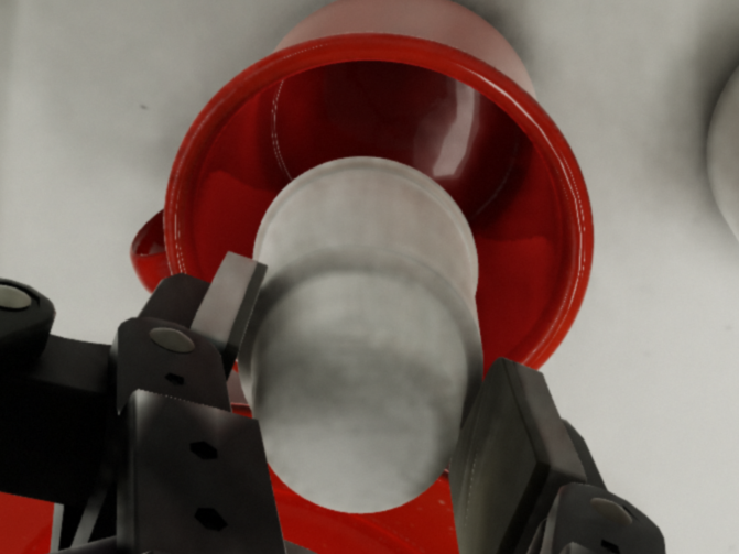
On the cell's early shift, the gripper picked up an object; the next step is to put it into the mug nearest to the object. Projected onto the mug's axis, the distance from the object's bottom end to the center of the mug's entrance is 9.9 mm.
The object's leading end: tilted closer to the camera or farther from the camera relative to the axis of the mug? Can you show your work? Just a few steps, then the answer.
Leading end at [364, 265]
50 mm back along its center line: [357, 369]
If it were straight, that would be at [335, 408]
The difference has a component of 40.3 px closer to the camera
At about 5.44 px/mm, that's 40.3 / 5.44 = 7.4 mm
Its back end leans asin(7.4 / 50) = 9° that way, so its leading end points farther from the camera
So: Farther

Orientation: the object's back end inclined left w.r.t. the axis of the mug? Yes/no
No

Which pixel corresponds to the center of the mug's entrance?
[371, 245]

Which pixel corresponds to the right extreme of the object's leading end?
[476, 286]

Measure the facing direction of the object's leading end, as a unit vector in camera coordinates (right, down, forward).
[0.10, -0.20, 0.97]

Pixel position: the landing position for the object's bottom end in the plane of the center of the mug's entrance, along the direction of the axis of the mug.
[368, 243]

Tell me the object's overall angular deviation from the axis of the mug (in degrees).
9°
